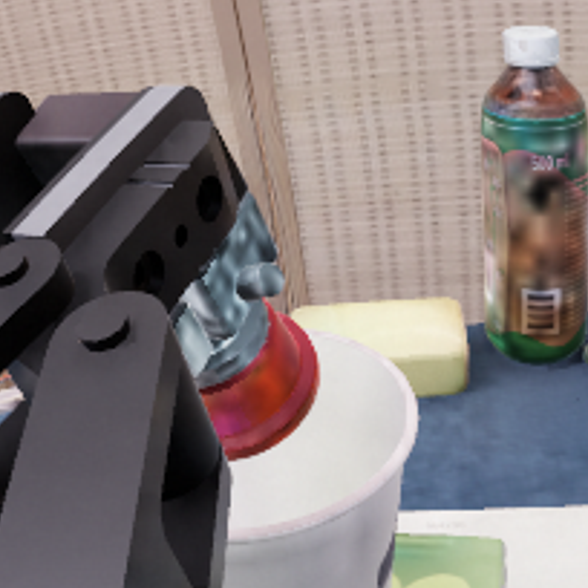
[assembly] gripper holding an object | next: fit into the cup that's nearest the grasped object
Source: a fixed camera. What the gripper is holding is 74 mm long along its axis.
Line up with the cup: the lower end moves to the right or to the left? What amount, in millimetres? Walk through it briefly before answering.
Lower end at (238, 391), cup at (247, 418)
Gap along the axis ≈ 7.0 mm
Pushed straight in, it lands at (244, 416)
Its miss has a component of 3.0 px to the left
Scale that way ≈ 4.58 px/mm
Offset = 3.0 / 4.58 = 0.7 mm
Answer: 0.7 mm right
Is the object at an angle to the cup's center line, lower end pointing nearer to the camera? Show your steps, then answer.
If it were straight, the object would be seen about 56° from end-on
It's seen about 39° from end-on
Its back end leans 56 - 39 = 17° nearer to the camera, so its lower end points further from the camera
Answer: No
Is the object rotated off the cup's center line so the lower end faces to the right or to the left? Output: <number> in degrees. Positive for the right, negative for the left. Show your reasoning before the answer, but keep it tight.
Lower end at (238, 391)
50 mm back along its center line: (147, 231)
If it were straight, that would be at (191, 174)
The difference has a component of 53.7 px to the left
At about 5.62 px/mm, that's 53.7 / 5.62 = 9.6 mm
Its back end leans asin(9.6 / 50) = 11° that way, so its lower end points to the right
Answer: 11
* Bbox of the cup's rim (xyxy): [96, 334, 403, 527]
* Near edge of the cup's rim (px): (270, 524)
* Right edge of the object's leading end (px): (319, 363)
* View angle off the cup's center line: 54°
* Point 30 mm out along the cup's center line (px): (222, 299)
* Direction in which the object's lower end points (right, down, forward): [0.35, 0.46, 0.82]
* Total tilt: 21°
